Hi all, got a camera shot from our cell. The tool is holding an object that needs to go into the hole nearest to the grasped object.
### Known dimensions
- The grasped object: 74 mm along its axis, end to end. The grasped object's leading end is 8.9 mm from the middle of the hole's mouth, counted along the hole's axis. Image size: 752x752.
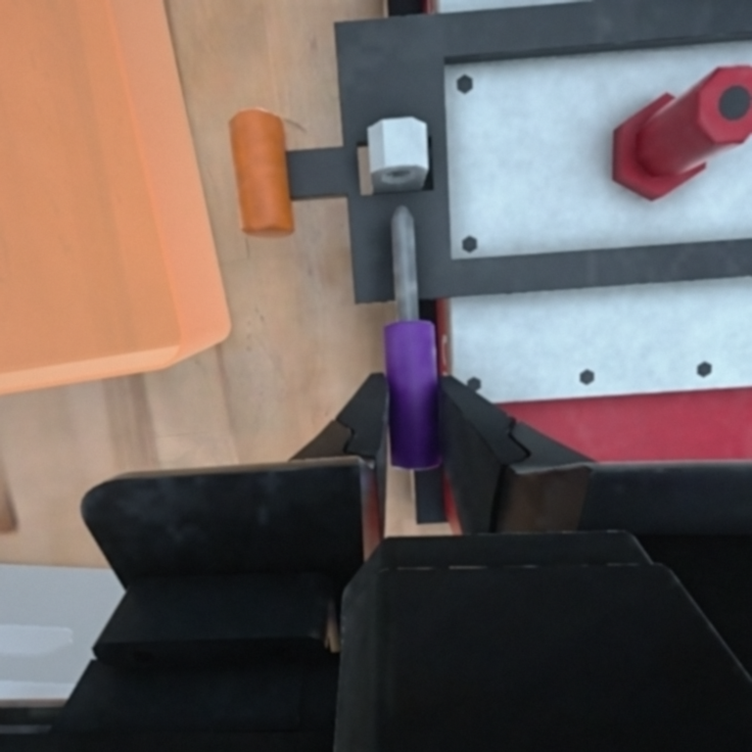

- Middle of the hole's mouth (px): [398, 176]
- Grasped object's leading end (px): [401, 207]
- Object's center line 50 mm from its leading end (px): [410, 380]
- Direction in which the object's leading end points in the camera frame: [-0.05, -1.00, 0.05]
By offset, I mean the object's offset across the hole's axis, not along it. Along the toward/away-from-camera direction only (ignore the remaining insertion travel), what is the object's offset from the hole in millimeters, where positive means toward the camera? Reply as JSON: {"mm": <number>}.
{"mm": 1.6}
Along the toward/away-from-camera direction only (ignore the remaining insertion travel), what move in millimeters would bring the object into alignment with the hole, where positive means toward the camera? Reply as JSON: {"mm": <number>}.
{"mm": -1.6}
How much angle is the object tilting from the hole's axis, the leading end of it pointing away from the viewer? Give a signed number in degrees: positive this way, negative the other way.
12
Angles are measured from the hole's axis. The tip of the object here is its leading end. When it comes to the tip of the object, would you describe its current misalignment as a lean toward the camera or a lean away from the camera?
Away
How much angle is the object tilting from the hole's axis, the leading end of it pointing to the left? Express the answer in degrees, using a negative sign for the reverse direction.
0
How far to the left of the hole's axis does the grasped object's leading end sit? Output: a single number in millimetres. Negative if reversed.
-0.3
